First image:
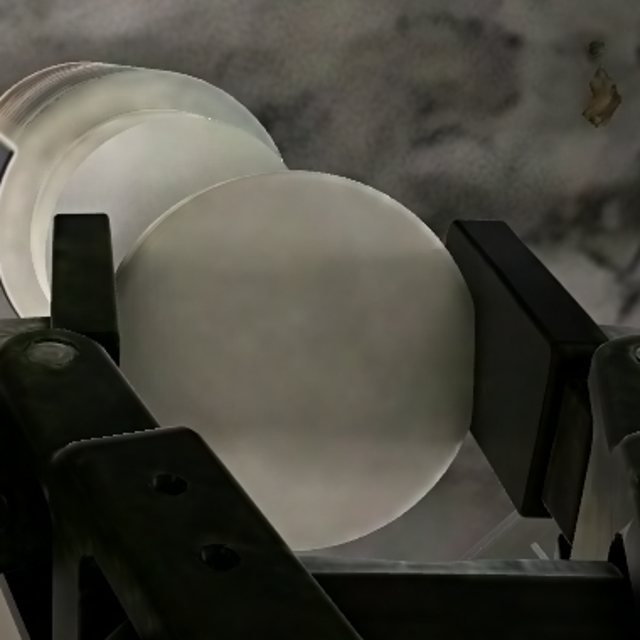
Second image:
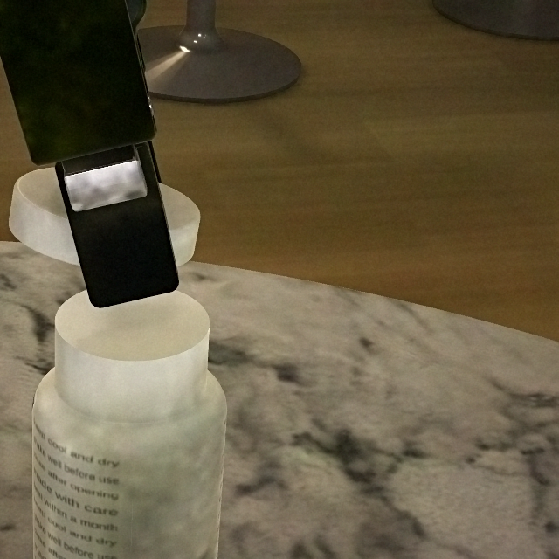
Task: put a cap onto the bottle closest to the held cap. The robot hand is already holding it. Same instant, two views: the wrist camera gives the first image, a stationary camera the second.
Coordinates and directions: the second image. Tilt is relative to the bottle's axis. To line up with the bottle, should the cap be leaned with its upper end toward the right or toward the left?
Its upper end should be leaned toward the left.
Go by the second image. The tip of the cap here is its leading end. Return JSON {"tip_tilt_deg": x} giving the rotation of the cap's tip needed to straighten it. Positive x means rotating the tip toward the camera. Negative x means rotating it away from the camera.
{"tip_tilt_deg": -7}
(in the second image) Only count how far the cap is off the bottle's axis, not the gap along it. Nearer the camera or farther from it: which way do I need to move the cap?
Farther from it.
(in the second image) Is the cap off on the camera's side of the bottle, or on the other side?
the camera's side
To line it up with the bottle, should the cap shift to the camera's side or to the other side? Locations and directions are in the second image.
the other side
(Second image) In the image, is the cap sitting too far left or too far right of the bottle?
Left
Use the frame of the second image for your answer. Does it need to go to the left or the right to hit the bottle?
right
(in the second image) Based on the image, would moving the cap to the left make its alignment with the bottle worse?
Yes
